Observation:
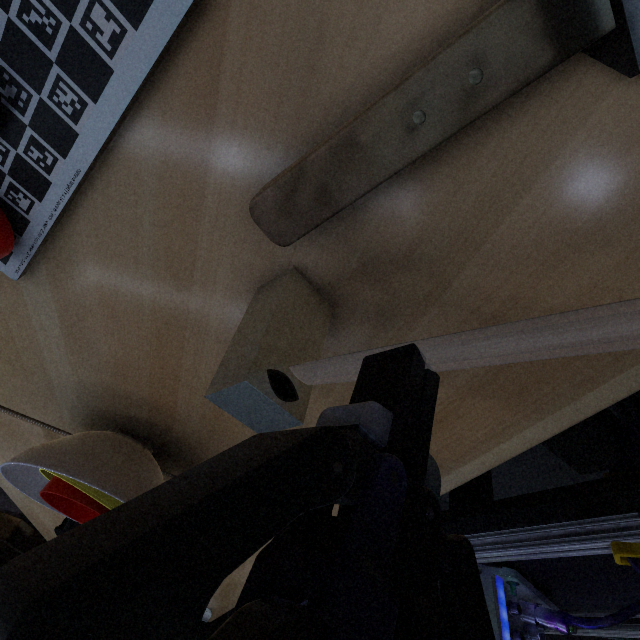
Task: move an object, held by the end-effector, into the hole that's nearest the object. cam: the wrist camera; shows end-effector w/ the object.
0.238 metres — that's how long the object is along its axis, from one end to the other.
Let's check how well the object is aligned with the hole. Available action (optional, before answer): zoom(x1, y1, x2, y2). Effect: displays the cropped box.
zoom(230, 310, 370, 450)
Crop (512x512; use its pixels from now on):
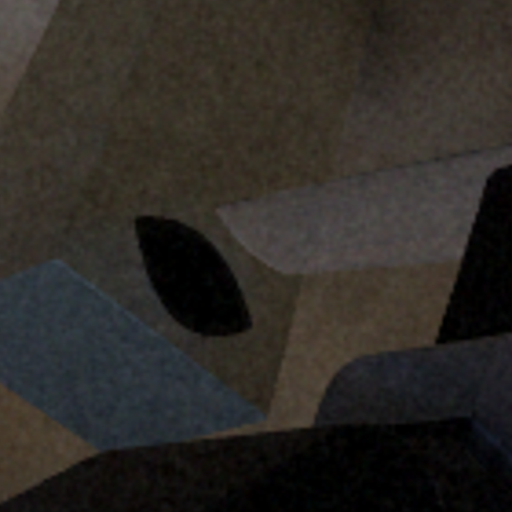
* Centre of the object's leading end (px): x=250, y=241
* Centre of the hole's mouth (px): x=193, y=279
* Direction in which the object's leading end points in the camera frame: [-0.67, 0.20, 0.72]
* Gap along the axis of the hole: 3 mm
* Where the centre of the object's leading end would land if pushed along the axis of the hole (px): x=232, y=248
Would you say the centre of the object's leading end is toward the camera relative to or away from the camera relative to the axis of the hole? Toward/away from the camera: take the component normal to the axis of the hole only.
Away
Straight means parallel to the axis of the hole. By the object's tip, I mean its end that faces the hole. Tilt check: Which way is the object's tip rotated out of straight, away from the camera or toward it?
The tip is rotated 10.3° away from the camera.
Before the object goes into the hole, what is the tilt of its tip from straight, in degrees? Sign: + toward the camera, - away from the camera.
-10.3°
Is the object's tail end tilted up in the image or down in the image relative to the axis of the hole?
Down
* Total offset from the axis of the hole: 9 mm
